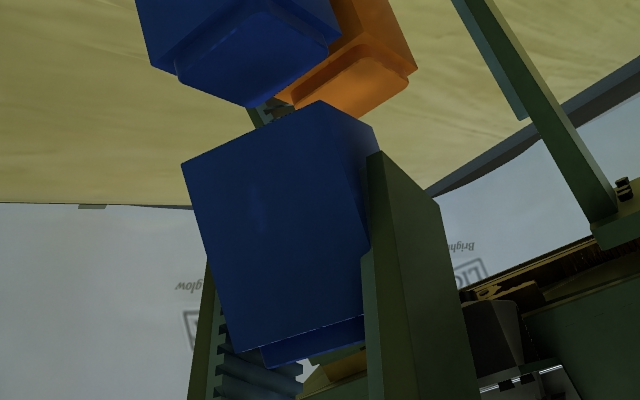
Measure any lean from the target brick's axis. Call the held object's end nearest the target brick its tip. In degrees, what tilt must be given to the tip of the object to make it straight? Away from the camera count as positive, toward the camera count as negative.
+11°
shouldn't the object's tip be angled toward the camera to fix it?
no
